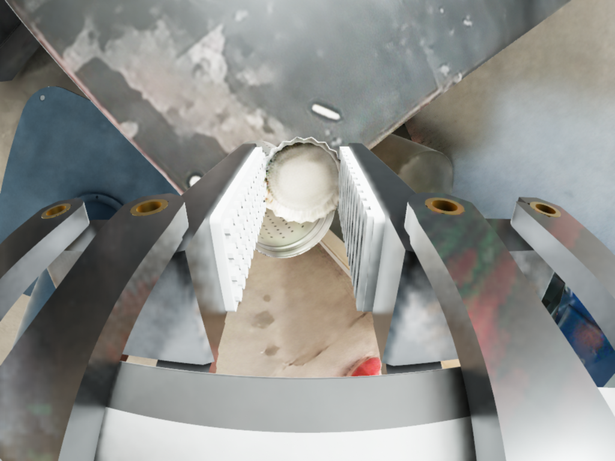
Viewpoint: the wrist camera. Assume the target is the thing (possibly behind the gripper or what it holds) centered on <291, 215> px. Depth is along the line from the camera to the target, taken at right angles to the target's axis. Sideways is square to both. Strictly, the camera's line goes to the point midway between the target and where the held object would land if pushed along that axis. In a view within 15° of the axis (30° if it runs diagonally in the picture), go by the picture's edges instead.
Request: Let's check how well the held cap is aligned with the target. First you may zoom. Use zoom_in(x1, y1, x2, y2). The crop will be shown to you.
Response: zoom_in(160, 20, 450, 310)
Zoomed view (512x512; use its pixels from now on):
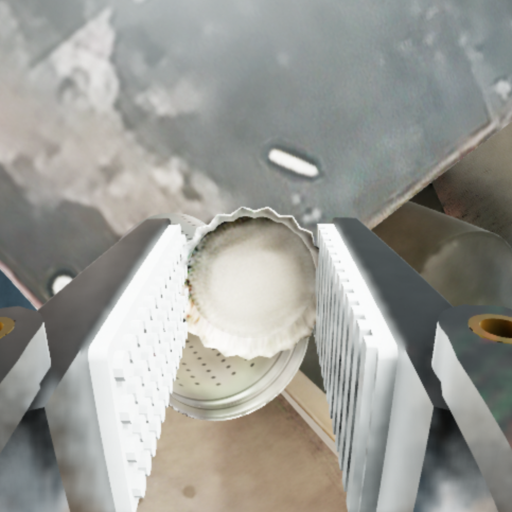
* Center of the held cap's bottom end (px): [251, 276]
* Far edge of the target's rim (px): [281, 389]
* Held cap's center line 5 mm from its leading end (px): [251, 285]
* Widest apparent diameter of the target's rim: 171 px
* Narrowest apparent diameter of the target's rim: 143 px
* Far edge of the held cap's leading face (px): [291, 325]
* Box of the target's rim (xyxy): [148, 262, 307, 418]
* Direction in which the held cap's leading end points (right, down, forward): [0.00, -0.49, 0.87]
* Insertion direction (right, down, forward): [-0.41, -0.45, 0.79]
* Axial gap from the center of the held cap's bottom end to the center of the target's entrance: 7.7 mm
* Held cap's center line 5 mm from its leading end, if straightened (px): [262, 285]
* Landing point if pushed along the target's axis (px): [236, 264]
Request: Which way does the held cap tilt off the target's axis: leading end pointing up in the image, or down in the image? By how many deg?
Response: Up, 18 deg
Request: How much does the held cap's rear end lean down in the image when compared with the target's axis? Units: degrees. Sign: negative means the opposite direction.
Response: 18
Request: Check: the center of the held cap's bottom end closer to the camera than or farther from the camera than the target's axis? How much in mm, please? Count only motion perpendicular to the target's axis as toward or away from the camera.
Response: Closer, 12.8 mm
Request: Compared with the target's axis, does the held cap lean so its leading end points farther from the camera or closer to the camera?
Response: Farther
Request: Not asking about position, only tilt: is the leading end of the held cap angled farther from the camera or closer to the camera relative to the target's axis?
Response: Farther
